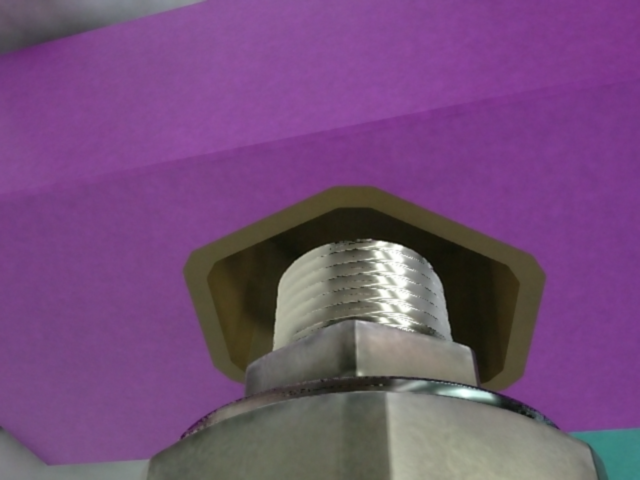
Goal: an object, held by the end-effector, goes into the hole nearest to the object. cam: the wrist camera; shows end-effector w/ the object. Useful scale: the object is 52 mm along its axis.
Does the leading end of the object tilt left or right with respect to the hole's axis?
left
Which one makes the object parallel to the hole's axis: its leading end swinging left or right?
right
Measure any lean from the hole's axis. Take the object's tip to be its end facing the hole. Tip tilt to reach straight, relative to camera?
3° away from the camera.
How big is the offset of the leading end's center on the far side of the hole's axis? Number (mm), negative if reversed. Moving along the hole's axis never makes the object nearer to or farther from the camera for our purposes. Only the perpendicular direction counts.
-16
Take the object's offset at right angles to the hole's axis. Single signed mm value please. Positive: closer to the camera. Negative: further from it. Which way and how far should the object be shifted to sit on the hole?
-16
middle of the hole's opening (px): (361, 326)
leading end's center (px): (359, 290)
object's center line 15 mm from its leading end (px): (364, 401)
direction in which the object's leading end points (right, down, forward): [0.00, -0.74, 0.67]
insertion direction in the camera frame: [0.09, -0.71, 0.70]
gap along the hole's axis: 7 mm
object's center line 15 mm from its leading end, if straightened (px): (352, 397)
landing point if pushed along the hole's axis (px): (362, 250)
